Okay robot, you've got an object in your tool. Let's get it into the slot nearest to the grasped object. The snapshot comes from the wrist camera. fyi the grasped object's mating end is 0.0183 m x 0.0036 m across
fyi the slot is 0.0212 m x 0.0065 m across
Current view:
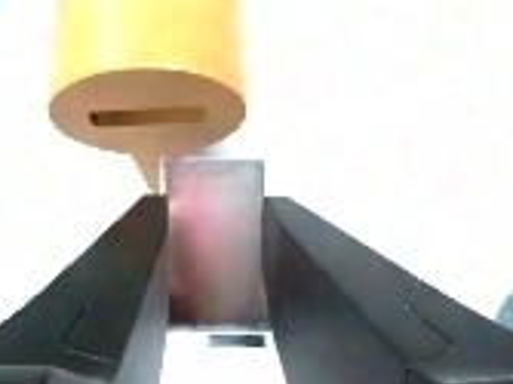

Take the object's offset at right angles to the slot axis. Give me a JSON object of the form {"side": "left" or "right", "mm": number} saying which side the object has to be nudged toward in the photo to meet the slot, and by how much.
{"side": "left", "mm": 11.1}
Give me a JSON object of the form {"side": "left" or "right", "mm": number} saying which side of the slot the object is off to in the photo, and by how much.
{"side": "right", "mm": 11.1}
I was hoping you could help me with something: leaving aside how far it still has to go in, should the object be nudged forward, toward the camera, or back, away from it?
forward
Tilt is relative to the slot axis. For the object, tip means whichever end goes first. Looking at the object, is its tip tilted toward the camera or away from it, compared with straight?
toward
